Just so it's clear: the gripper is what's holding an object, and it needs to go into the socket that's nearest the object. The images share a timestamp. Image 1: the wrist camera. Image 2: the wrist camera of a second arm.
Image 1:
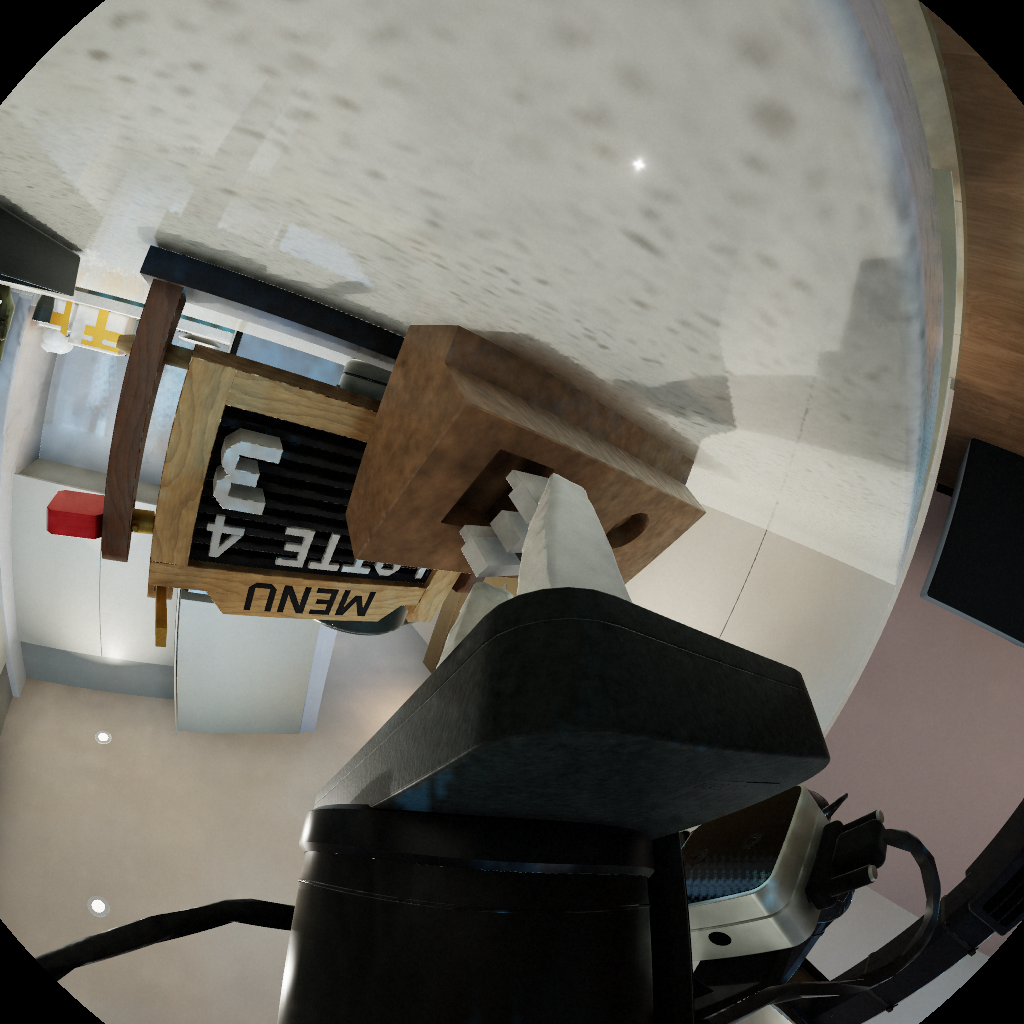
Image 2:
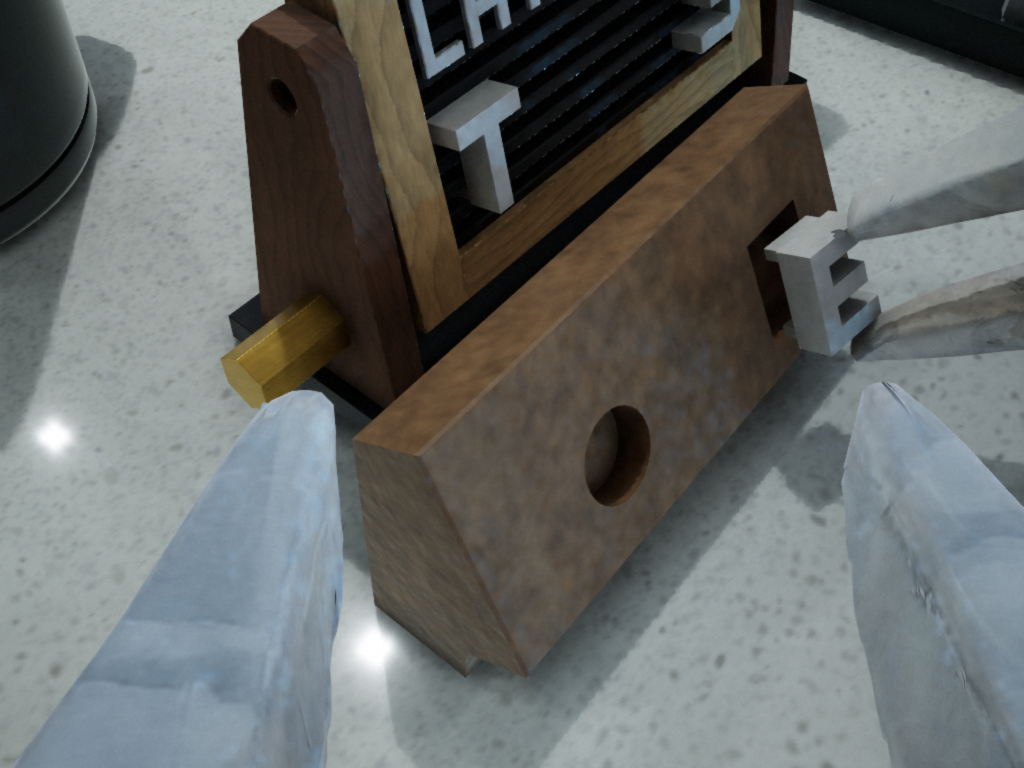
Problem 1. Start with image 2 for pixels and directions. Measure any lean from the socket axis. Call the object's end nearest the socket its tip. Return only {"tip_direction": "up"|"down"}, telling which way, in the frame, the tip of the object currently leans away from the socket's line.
{"tip_direction": "up"}
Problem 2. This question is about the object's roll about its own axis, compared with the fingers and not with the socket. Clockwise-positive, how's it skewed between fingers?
+9°
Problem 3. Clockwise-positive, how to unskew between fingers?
-9°
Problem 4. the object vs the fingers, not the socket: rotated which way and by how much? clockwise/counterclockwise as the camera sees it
clockwise, 9°
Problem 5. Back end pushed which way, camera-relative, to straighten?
Away from the camera.
